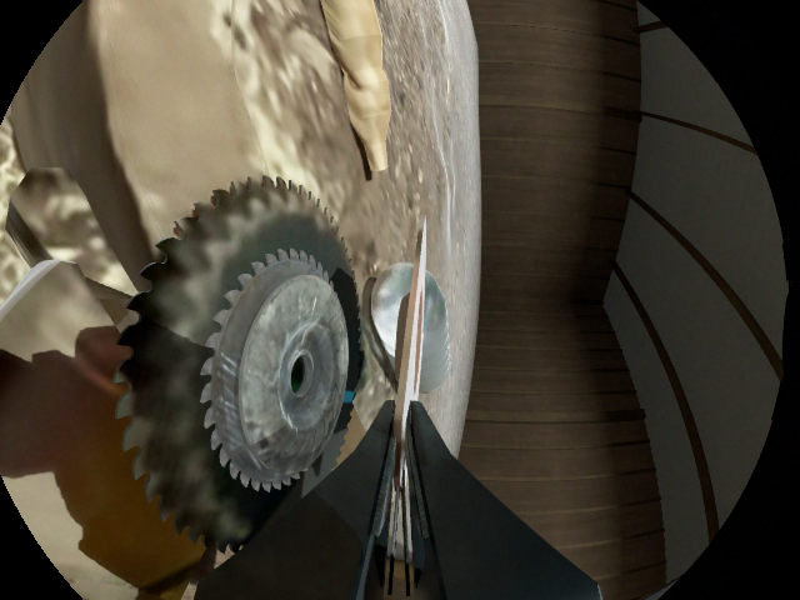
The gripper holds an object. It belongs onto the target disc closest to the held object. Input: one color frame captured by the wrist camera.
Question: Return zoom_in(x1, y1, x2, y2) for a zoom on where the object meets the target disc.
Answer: zoom_in(100, 160, 530, 590)
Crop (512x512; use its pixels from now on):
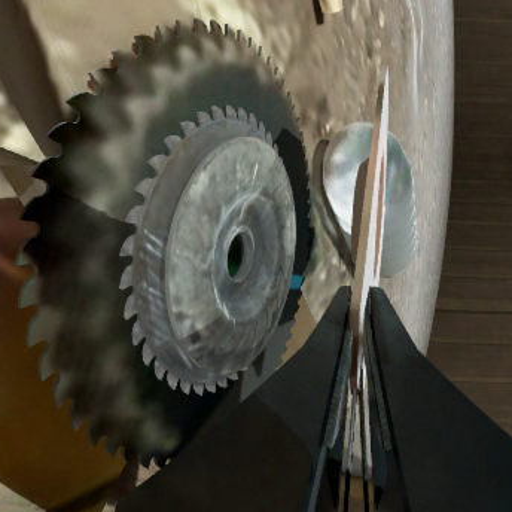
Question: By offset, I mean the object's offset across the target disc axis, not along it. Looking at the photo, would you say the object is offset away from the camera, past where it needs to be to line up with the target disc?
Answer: Yes
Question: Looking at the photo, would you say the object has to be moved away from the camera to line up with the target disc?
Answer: No
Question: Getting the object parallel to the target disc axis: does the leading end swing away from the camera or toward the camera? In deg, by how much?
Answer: 7 degrees away
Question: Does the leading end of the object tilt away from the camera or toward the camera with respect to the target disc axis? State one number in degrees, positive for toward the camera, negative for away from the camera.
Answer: 7
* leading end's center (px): (357, 213)
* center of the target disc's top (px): (250, 251)
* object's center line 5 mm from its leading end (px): (370, 214)
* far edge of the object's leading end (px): (362, 217)
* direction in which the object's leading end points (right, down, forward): [-0.99, -0.06, 0.11]
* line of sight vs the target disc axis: 60 degrees
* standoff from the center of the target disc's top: 37.0 mm
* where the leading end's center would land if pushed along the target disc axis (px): (271, 206)
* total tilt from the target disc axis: 7 degrees
